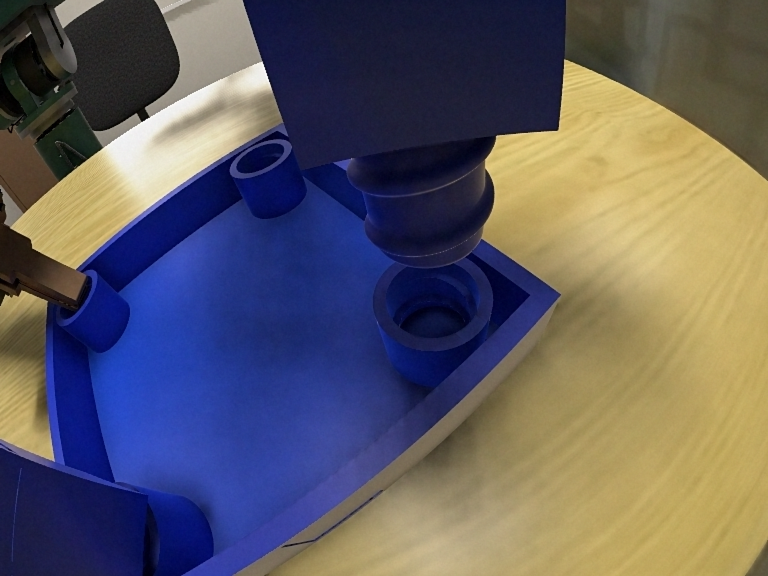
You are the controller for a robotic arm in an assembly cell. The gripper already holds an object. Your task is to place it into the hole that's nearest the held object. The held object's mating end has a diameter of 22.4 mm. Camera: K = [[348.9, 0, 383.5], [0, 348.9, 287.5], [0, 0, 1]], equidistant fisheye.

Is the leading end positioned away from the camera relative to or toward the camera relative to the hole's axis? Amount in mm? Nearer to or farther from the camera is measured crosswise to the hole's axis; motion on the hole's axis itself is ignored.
5.3 mm toward
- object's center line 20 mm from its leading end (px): (415, 130)
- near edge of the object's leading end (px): (430, 270)
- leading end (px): (427, 229)

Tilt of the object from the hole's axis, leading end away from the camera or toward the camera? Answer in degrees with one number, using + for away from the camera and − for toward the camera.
-4

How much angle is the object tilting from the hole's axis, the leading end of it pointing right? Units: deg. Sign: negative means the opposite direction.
1
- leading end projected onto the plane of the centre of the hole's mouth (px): (433, 313)
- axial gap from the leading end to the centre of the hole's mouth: 29.6 mm
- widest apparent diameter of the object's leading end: 110 px
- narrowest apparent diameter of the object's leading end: 73 px
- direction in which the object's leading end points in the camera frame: [0.16, 0.63, 0.76]
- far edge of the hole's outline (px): (430, 259)
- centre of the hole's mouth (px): (432, 296)
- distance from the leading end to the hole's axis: 5.3 mm
